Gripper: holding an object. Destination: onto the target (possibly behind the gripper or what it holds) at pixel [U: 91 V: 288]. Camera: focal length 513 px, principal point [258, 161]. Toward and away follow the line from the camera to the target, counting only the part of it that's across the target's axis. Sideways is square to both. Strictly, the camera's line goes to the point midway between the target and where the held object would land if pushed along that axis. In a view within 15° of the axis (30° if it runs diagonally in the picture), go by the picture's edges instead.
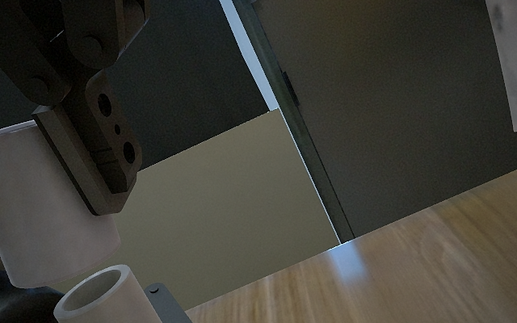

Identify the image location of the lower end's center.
[67, 260]
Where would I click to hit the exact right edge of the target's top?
[128, 265]
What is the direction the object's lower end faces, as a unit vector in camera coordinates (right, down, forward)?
[0.24, 0.94, 0.24]
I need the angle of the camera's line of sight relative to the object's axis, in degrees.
72
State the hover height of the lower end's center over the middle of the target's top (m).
0.013
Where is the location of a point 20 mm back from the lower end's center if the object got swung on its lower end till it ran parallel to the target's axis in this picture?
[34, 206]
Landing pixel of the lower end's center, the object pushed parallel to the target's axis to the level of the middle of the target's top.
[88, 293]
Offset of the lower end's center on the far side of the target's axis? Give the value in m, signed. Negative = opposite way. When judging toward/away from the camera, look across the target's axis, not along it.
-0.002
